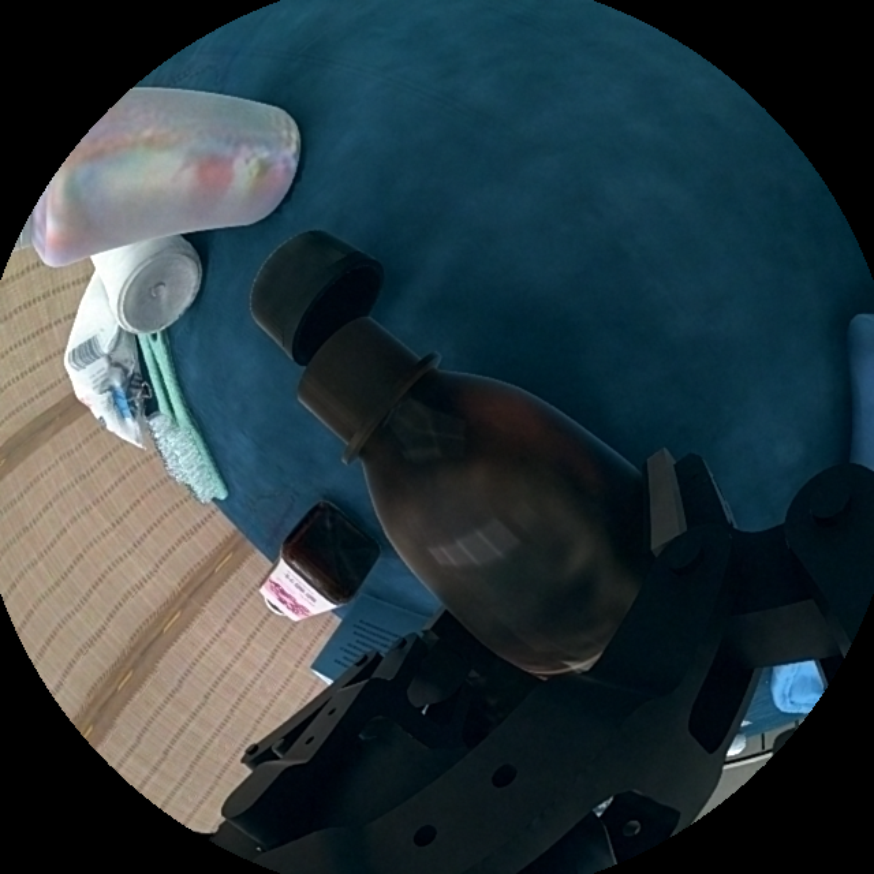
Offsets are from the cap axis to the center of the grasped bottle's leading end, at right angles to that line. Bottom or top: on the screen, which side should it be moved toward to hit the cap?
top

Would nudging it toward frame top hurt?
No

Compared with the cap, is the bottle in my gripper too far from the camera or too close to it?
It's too close to the camera.

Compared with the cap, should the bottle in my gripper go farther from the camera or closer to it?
It should go farther from the camera.

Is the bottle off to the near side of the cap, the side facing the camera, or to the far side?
near
